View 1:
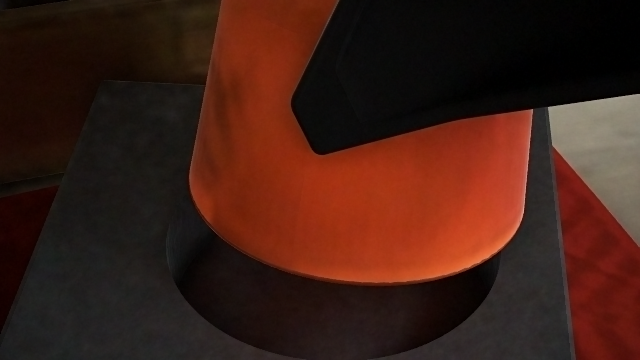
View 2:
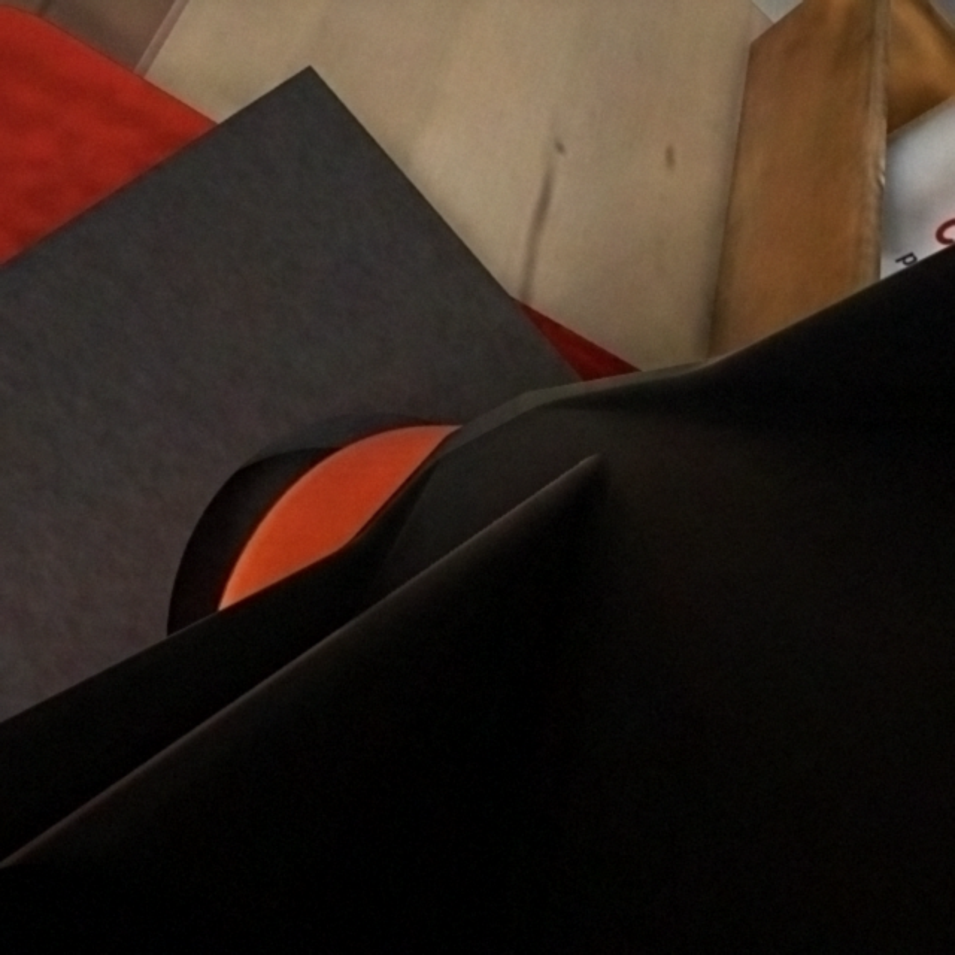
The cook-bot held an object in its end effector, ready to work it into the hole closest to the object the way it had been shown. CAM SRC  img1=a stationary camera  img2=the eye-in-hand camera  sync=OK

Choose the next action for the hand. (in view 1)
Swing the object's rear end 3° to the left and 6° nearer to the camera, pivoting on its leading end. Shift the object 4.9 mm to the left and 4.6 mm nearer to the camera. Then guide it straight in.
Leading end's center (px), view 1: (356,183)
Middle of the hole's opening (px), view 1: (333,236)
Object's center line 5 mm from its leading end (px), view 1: (358,164)
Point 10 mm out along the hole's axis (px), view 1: (333,202)
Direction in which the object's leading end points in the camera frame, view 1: [-0.06, 0.84, 0.54]
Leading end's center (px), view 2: (454,674)
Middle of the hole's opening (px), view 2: (410,636)
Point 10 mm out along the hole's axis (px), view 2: (442,629)
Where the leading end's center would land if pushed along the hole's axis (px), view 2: (414,679)
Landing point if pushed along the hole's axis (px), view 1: (355,224)
